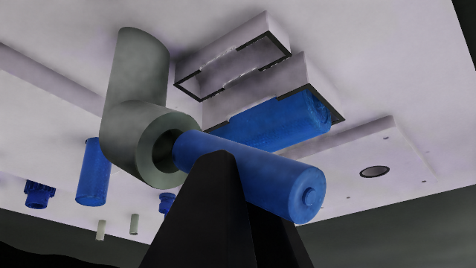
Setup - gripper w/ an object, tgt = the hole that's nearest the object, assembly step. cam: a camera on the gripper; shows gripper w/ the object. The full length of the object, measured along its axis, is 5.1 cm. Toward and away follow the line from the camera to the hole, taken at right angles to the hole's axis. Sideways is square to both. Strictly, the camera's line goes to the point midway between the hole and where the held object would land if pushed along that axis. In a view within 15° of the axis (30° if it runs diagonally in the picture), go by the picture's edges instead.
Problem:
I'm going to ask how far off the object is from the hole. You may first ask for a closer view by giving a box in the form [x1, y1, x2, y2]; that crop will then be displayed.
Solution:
[80, 38, 310, 268]
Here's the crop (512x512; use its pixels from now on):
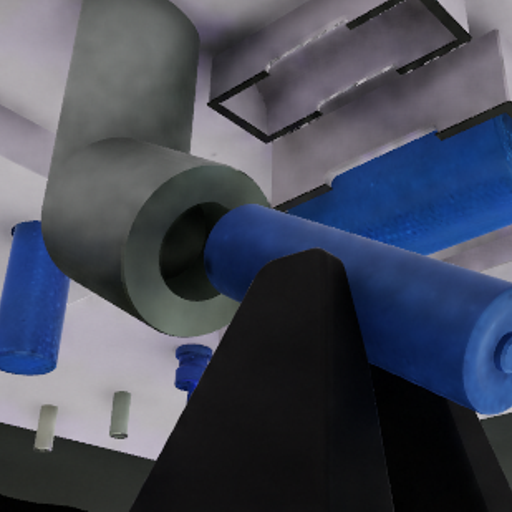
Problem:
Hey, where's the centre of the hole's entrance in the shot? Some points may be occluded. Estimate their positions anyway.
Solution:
(205, 252)
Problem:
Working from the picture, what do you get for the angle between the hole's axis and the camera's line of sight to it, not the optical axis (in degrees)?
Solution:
36
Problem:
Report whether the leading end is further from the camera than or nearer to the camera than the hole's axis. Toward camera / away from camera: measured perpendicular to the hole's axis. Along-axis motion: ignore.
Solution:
Further
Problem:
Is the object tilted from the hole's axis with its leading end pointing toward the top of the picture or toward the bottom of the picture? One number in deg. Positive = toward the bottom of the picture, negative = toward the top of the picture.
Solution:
1
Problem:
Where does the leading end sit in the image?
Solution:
(243, 250)
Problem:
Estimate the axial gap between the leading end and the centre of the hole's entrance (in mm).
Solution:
6.1
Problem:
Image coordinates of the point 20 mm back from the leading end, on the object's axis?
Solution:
(328, 282)
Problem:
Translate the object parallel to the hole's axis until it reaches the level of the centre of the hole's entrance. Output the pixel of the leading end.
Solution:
(220, 241)
